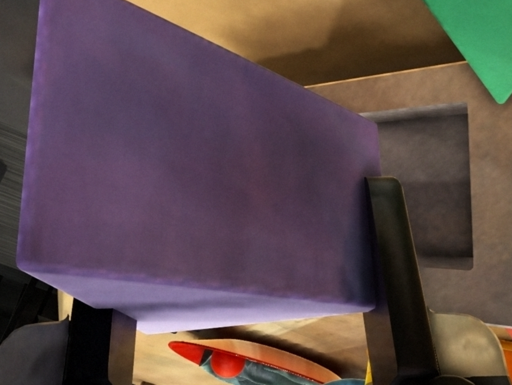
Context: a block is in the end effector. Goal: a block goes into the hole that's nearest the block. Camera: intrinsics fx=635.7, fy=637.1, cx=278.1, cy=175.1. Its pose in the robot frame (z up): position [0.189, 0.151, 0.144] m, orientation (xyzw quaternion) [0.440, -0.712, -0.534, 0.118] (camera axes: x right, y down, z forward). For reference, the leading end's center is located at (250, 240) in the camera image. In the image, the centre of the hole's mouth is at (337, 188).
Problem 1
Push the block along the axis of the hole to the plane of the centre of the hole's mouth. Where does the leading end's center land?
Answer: (332, 231)

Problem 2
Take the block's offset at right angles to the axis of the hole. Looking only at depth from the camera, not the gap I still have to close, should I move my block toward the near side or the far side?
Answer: Toward the near side.

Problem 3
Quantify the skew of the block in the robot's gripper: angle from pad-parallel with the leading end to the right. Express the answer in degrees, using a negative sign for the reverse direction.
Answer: 44

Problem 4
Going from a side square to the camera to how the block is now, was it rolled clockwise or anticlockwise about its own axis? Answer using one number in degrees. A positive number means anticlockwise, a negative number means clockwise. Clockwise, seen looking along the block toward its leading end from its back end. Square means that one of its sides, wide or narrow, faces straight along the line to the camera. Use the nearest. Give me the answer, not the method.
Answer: 16

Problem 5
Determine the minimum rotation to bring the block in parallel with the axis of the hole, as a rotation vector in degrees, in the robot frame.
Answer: [0, -12, 0]

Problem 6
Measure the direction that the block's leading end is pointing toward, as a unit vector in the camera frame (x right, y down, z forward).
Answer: [0.66, 0.20, 0.73]

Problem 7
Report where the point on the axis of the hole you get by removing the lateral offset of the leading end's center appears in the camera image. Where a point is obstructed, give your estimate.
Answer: (255, 190)

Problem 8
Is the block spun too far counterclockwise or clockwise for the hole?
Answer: Counterclockwise

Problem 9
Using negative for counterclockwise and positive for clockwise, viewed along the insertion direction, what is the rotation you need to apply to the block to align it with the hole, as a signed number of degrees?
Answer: +11°

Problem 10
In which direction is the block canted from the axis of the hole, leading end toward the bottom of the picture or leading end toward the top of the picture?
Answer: Down

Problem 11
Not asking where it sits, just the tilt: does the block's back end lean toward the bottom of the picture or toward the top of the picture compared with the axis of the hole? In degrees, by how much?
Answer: 12 degrees up

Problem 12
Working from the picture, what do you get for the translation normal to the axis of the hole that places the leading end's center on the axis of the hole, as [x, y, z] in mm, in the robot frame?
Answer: [5.8, -2.2, -10.0]

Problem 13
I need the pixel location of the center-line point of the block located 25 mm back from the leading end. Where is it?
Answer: (166, 225)

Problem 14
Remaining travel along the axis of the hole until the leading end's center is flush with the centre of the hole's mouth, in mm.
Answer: 32.3 mm
